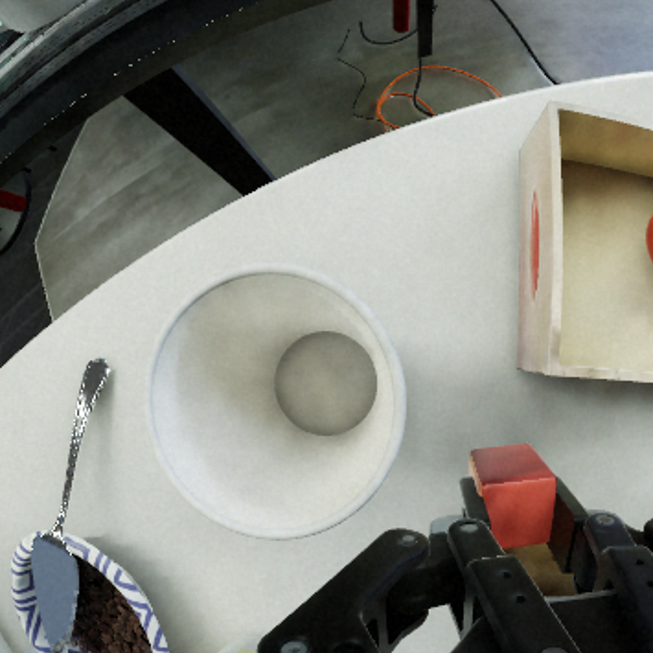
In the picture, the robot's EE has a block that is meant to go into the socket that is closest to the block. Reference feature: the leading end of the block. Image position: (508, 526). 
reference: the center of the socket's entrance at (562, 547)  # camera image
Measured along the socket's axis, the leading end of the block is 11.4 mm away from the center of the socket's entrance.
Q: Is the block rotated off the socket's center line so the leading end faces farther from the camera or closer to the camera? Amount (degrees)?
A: Farther, 8°

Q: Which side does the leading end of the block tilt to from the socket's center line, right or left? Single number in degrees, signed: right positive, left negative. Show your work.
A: Leading end at (508, 526)
20 mm back along its center line: (509, 479)
If it were straight, that would be at (512, 477)
The difference has a component of 2.4 px left
At about 2.63 px/mm, that's 2.4 / 2.63 = 0.9 mm
Its back end leans asin(0.9 / 20) = 3° that way, so its leading end points right
Answer: 3

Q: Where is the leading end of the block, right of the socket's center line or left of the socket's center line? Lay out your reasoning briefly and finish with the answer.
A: Leading end at (508, 526), socket at (562, 547)
Gap along the axis ≈ 11.4 mm
Pushed straight in, it lands at (505, 552)
Its miss has a component of 56.3 px left
Scale that way ≈ 2.43 px/mm
Offset = 56.3 / 2.43 = 23.2 mm
Answer: Left

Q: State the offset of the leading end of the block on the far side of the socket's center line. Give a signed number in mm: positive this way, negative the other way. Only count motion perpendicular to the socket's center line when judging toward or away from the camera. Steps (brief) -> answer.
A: Leading end at (508, 526), socket at (562, 547)
Gap along the axis ≈ 11.4 mm
Pushed straight in, it lands at (505, 552)
Its miss has a component of 10.8 px closer to the camera
Scale that way ≈ 1.01 px/mm
Offset = 10.8 / 1.01 = 10.7 mm
Answer: -10.7

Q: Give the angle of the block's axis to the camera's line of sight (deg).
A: 61°

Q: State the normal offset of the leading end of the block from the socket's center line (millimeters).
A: 25.6 mm
